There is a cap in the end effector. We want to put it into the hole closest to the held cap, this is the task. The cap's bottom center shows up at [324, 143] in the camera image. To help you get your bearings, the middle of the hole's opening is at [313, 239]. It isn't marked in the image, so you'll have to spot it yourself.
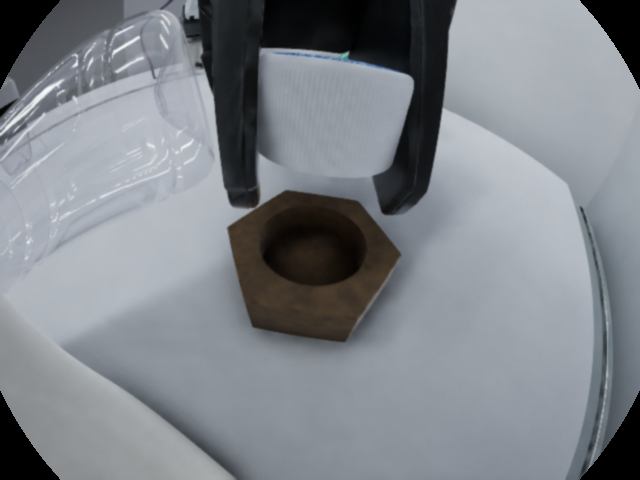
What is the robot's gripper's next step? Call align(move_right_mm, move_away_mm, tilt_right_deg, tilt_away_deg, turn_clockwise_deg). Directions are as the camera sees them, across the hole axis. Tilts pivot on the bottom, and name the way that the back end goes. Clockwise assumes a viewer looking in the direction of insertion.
align(0.2, -0.4, -2, -1, 0)
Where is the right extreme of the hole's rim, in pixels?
[366, 246]
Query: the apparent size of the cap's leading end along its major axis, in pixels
140
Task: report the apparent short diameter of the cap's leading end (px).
53
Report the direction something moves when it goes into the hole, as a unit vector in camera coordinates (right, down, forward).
[-0.10, 0.69, 0.71]
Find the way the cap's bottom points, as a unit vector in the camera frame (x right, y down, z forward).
[-0.13, 0.71, 0.70]
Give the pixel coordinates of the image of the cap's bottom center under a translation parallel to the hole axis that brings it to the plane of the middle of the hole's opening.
[312, 238]
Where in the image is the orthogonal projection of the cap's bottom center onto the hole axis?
[325, 144]
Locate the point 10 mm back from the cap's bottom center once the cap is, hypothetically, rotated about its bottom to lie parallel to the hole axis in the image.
[330, 99]
